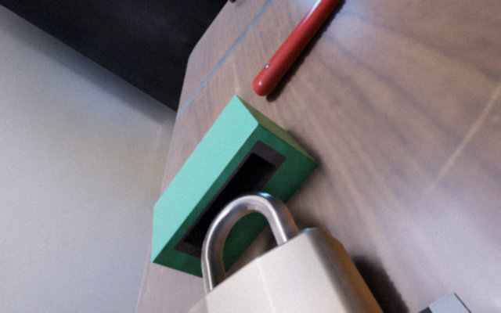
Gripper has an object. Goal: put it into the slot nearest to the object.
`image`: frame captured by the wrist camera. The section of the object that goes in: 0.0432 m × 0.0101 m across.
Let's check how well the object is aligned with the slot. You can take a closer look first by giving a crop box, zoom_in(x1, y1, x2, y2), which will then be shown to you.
zoom_in(120, 73, 360, 313)
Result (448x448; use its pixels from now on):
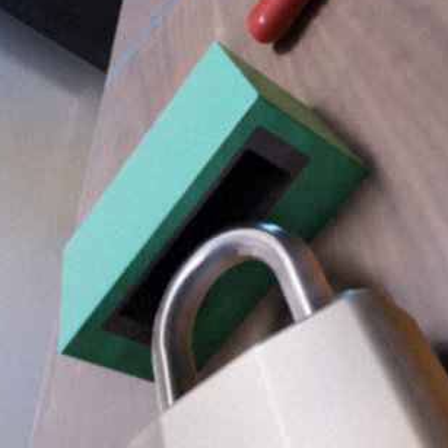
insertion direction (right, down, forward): [-0.26, -0.45, 0.86]
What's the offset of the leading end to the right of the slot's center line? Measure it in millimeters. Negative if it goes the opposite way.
1.7
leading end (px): [210, 242]
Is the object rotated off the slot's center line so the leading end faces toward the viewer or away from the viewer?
toward
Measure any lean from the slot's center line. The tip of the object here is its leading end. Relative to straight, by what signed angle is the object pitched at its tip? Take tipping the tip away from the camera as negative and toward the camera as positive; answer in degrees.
+11°
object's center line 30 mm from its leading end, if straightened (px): [251, 359]
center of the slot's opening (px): [202, 246]
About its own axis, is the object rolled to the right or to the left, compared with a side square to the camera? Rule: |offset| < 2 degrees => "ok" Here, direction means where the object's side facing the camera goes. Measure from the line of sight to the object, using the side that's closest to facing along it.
left
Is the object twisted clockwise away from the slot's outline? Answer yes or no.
Yes
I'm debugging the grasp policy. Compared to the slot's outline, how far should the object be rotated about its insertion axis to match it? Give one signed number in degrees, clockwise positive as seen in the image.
-9°
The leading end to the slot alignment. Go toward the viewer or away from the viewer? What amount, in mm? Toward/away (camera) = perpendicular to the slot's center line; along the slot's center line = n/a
away, 2.0 mm
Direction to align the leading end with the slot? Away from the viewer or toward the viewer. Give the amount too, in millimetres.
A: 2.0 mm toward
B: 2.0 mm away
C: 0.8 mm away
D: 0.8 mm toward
B
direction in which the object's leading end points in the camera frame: [-0.26, -0.61, 0.75]
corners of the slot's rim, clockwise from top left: [247, 147], [291, 175], [163, 331], [117, 314]
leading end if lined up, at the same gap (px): [204, 252]
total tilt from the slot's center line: 11 degrees
